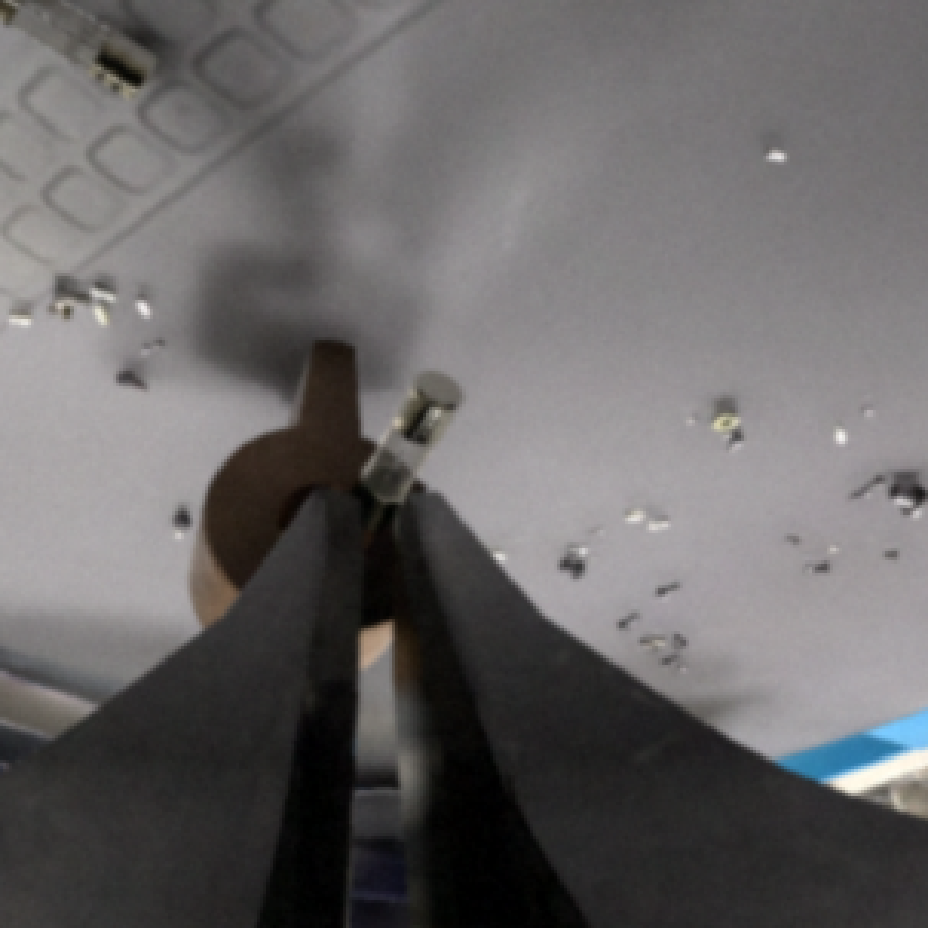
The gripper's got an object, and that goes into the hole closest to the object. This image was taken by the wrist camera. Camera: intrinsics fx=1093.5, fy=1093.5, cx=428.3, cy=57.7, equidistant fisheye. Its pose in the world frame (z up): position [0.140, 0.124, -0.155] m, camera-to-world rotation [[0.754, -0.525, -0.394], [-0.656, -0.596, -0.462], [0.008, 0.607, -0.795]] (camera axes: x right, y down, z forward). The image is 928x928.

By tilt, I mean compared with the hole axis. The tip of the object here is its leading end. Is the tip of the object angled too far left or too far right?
Too far left
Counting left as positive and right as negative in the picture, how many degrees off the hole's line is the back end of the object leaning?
-3°
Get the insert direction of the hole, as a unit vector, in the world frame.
[-0.84, -0.55, 0.00]
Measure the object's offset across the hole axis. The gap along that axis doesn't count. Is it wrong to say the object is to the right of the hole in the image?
No
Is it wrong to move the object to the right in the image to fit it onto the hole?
Yes
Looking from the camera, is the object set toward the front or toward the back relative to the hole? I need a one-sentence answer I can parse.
It is set toward the front.
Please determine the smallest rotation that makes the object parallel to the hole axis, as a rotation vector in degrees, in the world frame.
[6, -9, 6]
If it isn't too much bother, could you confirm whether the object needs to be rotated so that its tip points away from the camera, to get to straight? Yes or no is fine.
Yes
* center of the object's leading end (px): [367, 512]
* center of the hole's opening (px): [325, 524]
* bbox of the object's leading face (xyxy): [343, 493, 390, 532]
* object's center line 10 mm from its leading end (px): [402, 452]
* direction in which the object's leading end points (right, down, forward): [-0.37, 0.83, 0.41]
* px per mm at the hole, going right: 9.0
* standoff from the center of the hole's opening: 11 mm
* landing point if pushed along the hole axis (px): [343, 558]
